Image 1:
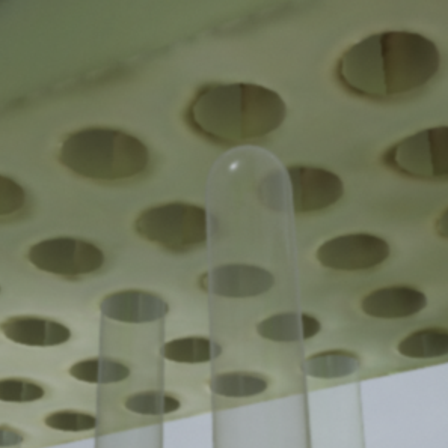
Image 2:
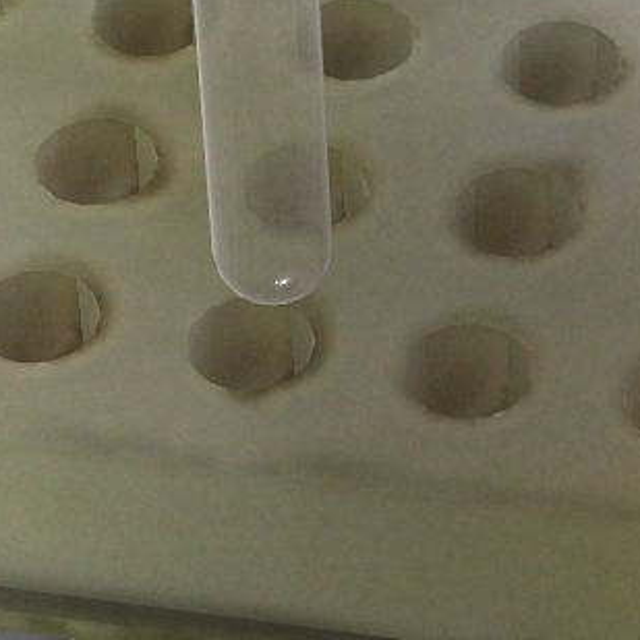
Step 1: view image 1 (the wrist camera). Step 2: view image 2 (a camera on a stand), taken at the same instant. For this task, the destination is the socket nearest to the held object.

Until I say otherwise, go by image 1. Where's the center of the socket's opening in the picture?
x=240, y=112
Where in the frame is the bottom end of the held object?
x=246, y=151
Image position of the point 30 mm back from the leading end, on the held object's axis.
x=257, y=360
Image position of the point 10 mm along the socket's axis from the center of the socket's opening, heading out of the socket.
x=241, y=176
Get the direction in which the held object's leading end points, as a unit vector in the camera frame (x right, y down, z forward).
[-0.06, -0.88, 0.46]
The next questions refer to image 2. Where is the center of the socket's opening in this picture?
x=250, y=343
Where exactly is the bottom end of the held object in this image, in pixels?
x=274, y=288
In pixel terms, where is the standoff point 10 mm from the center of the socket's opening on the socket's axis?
x=245, y=270
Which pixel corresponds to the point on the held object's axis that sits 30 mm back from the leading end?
x=259, y=52
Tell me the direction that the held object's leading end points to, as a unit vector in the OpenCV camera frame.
[0.05, 0.74, 0.67]
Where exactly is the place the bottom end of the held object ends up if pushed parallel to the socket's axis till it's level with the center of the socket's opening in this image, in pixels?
x=276, y=310
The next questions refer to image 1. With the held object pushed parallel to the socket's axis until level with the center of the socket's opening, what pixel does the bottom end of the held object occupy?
x=245, y=133
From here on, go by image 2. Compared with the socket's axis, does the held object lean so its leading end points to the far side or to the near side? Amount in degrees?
Near side, 2°
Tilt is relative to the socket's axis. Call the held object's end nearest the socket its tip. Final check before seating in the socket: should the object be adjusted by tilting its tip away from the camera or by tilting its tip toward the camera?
It should be adjusted by tilting its tip 2° away from the camera.
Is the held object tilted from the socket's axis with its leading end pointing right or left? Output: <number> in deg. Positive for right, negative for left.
0
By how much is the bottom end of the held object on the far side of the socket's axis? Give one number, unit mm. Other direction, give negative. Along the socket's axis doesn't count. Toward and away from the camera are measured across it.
4.1
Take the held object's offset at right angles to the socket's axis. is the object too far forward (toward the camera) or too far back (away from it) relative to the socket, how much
too far back, 4.1 mm
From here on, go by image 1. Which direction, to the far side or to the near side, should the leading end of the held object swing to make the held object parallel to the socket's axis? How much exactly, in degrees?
Far side, 1°
